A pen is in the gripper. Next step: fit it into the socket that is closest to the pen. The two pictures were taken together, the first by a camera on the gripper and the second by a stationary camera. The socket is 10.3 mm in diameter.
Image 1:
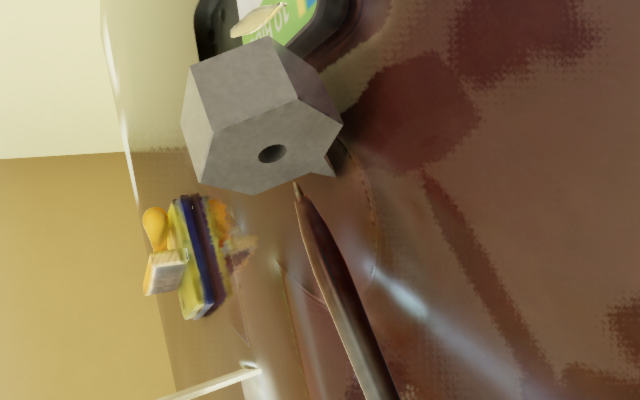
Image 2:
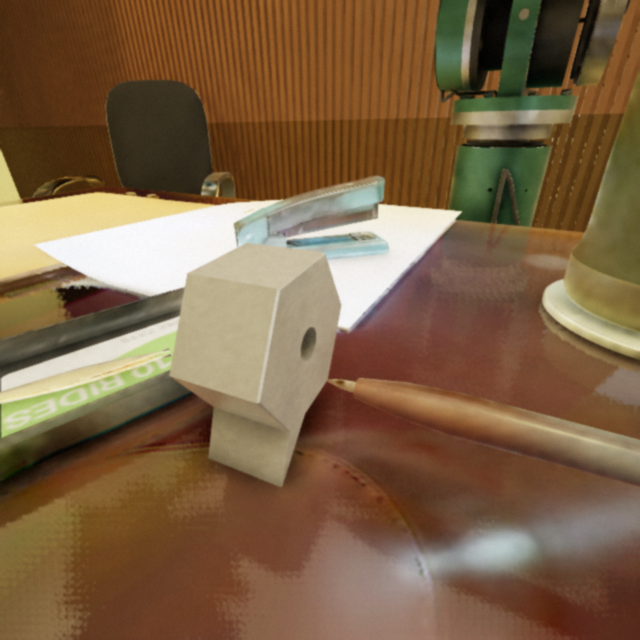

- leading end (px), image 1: [293, 179]
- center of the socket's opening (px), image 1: [272, 154]
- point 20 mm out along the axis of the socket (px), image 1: [292, 203]
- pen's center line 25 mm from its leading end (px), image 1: [319, 243]
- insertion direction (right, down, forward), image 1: [-0.37, -0.84, 0.40]
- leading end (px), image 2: [327, 380]
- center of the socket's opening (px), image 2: [308, 344]
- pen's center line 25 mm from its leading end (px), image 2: [419, 404]
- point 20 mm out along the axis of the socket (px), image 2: [376, 359]
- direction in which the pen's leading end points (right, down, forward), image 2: [-0.91, -0.18, 0.38]
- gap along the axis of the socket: 8.0 mm
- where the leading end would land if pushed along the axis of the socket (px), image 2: [302, 373]
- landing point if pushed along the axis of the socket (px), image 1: [285, 161]
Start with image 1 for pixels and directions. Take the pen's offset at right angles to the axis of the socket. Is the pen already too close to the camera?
No
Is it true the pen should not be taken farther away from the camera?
Yes
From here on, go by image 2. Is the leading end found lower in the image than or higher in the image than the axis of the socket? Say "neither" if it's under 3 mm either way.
lower
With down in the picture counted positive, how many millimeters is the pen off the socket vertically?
8.5 mm
